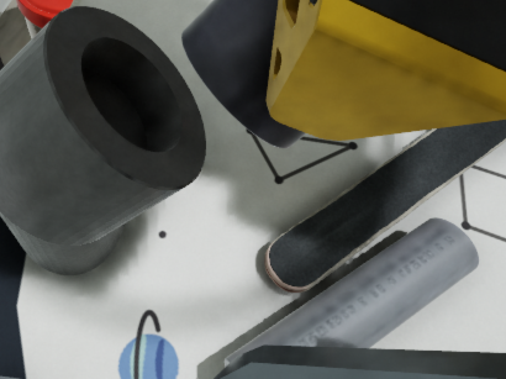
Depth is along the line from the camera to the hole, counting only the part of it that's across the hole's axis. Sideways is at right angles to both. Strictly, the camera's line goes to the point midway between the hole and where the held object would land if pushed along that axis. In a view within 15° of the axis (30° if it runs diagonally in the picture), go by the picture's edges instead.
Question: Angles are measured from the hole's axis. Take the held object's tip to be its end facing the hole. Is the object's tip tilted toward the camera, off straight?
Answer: Yes.

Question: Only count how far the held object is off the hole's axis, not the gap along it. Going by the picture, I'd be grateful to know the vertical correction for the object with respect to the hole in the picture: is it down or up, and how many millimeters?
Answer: Up, 14 mm

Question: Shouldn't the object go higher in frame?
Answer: Yes

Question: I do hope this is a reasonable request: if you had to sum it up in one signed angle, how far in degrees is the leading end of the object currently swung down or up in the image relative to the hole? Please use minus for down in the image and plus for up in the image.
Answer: -7°

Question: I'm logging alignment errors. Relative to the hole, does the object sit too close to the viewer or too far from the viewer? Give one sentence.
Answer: It sits too close to the viewer.

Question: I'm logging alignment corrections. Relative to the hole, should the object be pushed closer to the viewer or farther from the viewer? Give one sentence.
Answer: It should be pushed farther from the viewer.

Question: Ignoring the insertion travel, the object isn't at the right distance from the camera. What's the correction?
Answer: Move it farther from the camera.
